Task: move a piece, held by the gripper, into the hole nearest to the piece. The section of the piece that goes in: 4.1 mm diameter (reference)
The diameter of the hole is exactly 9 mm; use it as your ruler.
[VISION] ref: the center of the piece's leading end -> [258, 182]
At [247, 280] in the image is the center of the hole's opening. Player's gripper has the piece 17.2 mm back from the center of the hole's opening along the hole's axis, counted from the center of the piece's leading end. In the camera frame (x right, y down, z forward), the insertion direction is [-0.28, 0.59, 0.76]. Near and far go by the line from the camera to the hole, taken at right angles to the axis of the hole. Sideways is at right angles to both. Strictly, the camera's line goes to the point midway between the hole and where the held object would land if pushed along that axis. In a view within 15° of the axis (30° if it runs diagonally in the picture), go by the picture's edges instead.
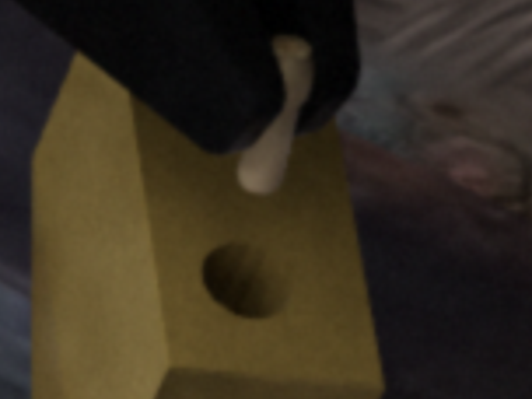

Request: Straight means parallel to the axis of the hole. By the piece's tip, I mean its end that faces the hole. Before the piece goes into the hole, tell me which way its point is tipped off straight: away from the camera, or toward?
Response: Toward
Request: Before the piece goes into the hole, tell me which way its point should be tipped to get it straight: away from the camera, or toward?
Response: Away
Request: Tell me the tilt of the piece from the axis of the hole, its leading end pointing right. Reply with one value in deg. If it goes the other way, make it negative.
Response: +10.0
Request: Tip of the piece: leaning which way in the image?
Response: Right
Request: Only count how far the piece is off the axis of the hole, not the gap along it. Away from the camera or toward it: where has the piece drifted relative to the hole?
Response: Toward it
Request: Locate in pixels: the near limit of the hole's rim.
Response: [231, 313]
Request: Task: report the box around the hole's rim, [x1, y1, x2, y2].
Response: [202, 243, 292, 319]
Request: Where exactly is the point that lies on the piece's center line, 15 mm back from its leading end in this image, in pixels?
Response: [289, 51]
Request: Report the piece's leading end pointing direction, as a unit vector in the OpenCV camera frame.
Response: [-0.17, 0.76, 0.63]
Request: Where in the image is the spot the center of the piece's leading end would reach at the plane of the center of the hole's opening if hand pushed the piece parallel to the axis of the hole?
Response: [204, 295]
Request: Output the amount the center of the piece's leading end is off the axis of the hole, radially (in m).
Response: 0.005 m
